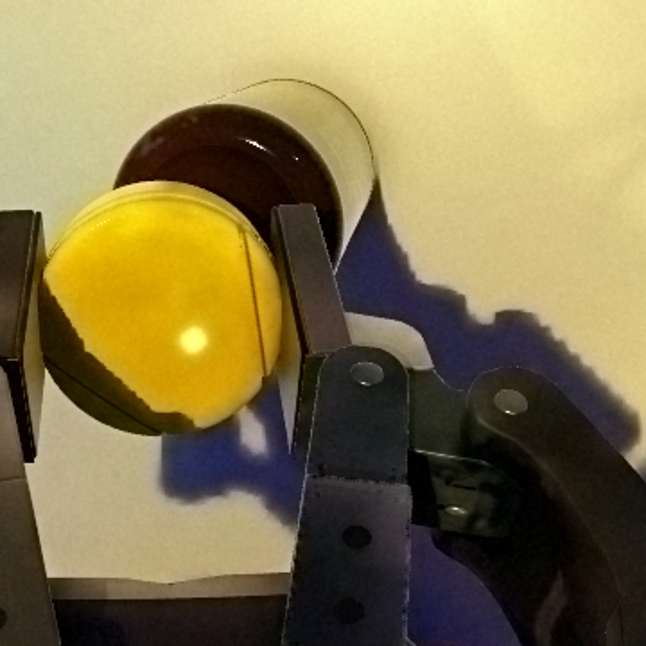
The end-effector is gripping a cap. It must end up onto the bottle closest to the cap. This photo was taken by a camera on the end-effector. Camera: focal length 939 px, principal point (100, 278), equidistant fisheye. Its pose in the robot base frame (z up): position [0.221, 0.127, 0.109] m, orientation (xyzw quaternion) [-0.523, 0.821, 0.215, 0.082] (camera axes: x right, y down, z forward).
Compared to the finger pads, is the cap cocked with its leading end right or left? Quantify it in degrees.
1 deg right

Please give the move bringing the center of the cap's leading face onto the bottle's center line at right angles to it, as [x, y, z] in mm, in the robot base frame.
[2.9, -3.9, 0.0]

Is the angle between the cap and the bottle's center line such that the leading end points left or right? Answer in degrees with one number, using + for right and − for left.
-17

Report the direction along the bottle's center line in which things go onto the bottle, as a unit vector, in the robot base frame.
[0.00, 0.00, -1.00]

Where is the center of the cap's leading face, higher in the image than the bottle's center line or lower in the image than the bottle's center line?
lower

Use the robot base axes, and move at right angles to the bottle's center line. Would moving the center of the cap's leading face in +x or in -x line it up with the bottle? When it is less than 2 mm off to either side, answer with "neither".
+x

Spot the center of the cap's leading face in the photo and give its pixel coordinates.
(160, 294)

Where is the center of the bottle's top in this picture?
(189, 255)

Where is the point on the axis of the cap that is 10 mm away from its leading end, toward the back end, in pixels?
(160, 313)

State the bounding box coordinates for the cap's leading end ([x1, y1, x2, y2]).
[45, 180, 274, 400]

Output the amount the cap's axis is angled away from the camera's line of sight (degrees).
17

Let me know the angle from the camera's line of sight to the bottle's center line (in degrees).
21

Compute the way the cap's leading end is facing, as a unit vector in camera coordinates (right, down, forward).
[0.06, -0.28, 0.96]

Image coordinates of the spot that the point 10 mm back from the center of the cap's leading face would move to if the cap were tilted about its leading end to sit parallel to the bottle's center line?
(141, 312)

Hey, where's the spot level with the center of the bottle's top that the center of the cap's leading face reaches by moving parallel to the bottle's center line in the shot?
(177, 278)
